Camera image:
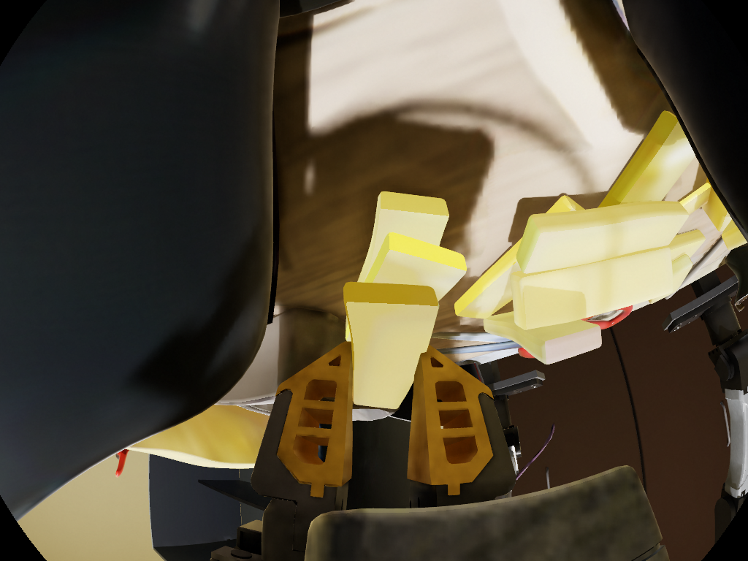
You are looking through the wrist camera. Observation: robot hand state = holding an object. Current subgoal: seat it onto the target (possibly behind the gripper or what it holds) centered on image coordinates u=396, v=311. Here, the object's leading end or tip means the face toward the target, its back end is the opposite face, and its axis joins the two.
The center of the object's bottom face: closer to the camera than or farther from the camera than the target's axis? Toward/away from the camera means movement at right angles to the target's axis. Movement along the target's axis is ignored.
Farther

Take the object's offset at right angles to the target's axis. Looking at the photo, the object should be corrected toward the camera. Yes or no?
Yes

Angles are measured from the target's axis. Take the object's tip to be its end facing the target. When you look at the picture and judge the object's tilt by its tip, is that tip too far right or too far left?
The tip is too far right.

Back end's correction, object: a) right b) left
a

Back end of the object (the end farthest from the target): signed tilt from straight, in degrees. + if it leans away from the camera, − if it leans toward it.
-13°

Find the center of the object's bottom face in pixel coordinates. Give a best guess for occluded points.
(383, 354)

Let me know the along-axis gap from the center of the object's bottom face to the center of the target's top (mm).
11.8 mm

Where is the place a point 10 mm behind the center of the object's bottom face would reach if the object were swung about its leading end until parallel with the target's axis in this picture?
(385, 375)

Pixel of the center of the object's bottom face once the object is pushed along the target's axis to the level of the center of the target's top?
(381, 331)
